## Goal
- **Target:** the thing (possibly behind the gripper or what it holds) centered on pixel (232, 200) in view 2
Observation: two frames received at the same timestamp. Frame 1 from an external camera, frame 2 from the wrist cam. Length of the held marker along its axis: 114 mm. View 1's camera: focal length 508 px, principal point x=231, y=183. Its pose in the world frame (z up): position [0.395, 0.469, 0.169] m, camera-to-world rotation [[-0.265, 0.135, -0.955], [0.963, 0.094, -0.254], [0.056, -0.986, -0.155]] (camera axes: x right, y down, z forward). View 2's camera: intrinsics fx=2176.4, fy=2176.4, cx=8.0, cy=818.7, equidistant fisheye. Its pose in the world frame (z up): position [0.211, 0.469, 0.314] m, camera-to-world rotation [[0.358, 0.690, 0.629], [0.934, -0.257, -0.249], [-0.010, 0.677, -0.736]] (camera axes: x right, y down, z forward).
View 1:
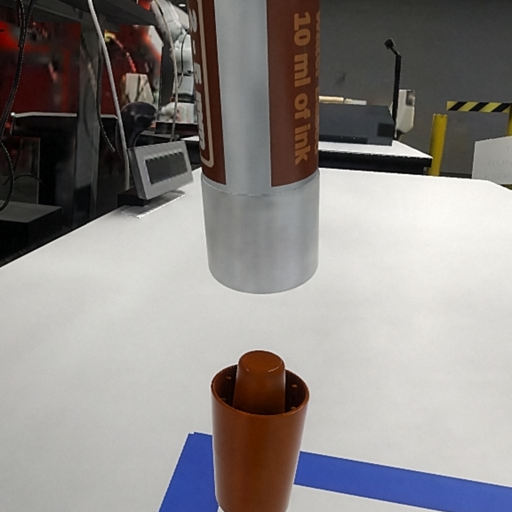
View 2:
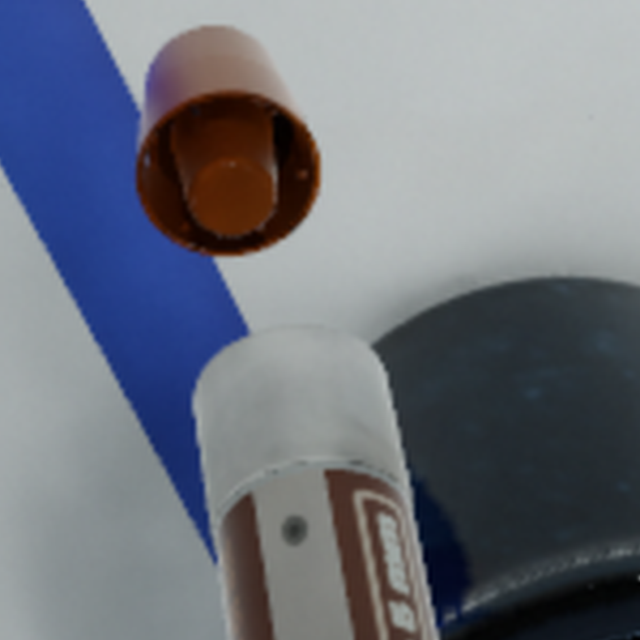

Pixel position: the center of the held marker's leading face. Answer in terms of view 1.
x=263, y=262
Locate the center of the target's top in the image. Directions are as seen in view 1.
x=261, y=359
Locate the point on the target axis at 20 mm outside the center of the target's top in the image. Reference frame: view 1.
x=269, y=257
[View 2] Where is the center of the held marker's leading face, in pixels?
x=289, y=391
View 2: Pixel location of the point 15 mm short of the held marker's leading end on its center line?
x=311, y=515
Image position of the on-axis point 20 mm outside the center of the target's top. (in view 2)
x=249, y=298
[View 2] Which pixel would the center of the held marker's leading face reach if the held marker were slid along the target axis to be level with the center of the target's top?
x=268, y=278
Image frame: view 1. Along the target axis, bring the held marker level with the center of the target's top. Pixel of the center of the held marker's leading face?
x=254, y=386
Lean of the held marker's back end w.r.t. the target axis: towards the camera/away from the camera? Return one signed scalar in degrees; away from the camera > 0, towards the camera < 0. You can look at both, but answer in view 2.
16
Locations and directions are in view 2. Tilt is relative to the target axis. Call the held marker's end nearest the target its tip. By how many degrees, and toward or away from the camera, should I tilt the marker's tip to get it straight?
16 degrees, away from the camera.
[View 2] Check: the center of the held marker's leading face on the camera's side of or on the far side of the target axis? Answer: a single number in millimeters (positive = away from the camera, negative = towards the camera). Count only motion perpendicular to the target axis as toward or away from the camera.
9.3
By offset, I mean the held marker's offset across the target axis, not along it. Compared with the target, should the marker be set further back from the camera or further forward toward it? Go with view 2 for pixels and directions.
Further forward
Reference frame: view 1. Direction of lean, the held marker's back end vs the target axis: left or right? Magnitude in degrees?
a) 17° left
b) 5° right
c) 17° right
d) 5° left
d
